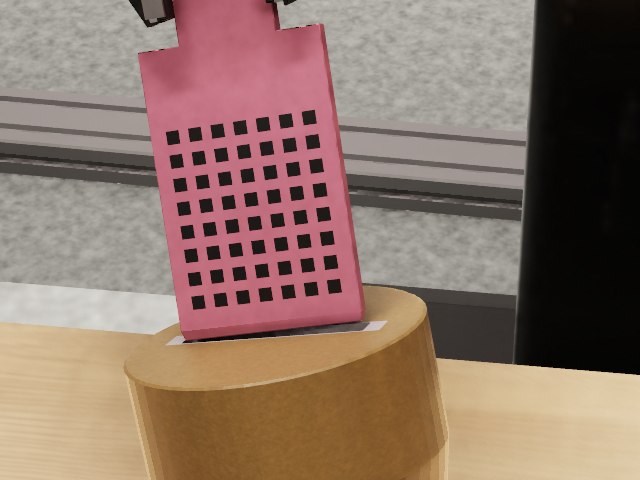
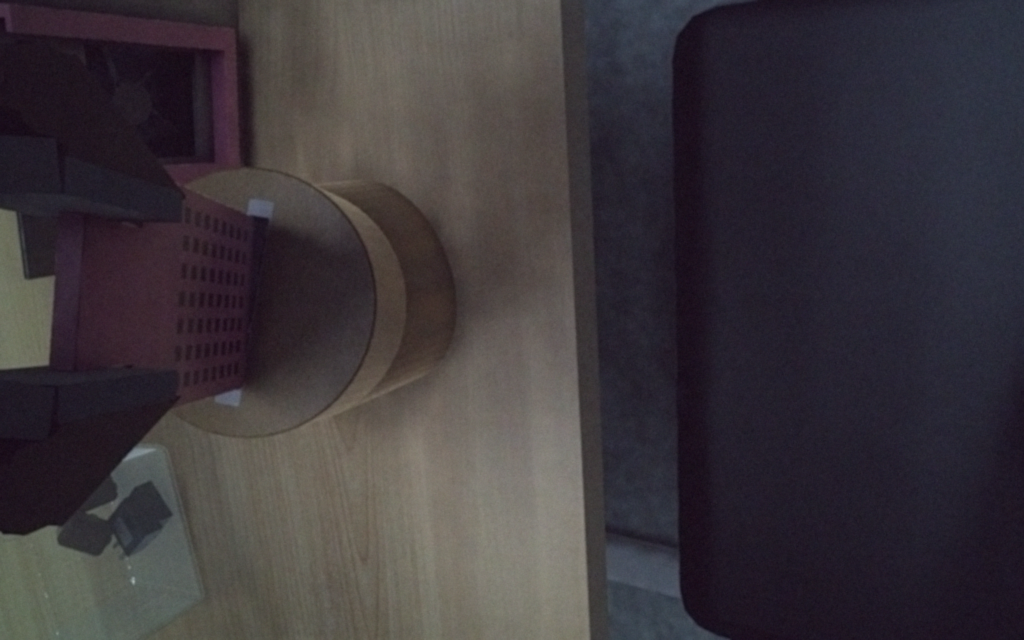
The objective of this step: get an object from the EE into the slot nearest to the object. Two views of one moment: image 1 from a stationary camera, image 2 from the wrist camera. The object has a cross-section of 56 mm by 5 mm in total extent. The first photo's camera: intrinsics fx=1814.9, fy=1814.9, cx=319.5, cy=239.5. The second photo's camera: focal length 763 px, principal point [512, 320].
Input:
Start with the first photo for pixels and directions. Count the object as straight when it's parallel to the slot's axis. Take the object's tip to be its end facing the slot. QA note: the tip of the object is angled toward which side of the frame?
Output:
Left
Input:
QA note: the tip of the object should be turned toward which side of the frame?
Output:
Right
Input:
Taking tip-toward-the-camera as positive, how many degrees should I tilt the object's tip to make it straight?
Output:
-9.1 degrees
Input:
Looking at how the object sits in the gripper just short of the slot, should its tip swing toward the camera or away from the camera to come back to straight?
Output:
Its tip should swing 9.1° away from the camera.
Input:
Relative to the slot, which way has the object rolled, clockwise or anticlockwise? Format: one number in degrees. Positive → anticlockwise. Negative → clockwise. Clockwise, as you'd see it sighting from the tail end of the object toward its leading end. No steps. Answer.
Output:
6.2
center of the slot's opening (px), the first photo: [274, 333]
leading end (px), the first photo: [273, 330]
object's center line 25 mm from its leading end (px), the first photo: [261, 246]
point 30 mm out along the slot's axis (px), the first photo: [254, 235]
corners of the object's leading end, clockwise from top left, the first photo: [184, 341], [189, 338], [364, 319], [361, 321]
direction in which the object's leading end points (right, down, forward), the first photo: [0.15, 0.99, 0.07]
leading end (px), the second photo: [243, 302]
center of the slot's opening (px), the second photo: [244, 302]
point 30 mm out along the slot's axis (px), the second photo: [196, 300]
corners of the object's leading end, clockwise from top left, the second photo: [242, 219], [255, 220], [244, 385], [231, 384]
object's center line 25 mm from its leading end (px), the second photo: [218, 300]
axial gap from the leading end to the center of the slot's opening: 1 mm
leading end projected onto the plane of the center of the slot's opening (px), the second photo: [244, 302]
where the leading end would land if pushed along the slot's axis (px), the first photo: [274, 333]
